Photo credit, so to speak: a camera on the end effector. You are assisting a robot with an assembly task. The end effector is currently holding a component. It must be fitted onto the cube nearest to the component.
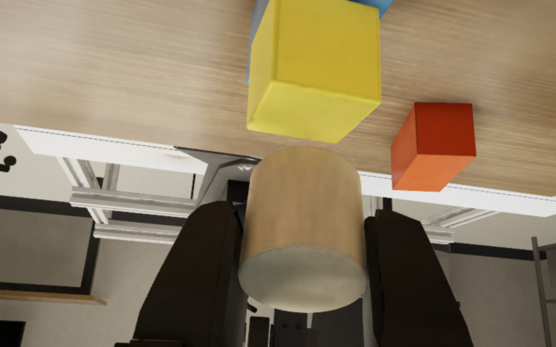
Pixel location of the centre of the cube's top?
(308, 117)
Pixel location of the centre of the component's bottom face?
(305, 185)
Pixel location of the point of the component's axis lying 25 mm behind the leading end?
(302, 264)
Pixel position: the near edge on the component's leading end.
(306, 145)
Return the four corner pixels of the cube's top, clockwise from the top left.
(270, 81), (384, 102), (337, 145), (244, 130)
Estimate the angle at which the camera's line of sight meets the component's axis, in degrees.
48°
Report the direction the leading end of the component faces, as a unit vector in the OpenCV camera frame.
[0.07, -0.73, 0.68]
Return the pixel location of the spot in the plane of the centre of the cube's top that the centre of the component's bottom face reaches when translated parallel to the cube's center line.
(306, 127)
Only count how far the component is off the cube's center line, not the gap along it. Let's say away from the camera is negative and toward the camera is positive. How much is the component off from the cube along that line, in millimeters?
-6.6 mm
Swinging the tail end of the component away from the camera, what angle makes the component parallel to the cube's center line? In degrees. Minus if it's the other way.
+24
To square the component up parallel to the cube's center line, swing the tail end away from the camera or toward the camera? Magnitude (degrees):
Away, 24°
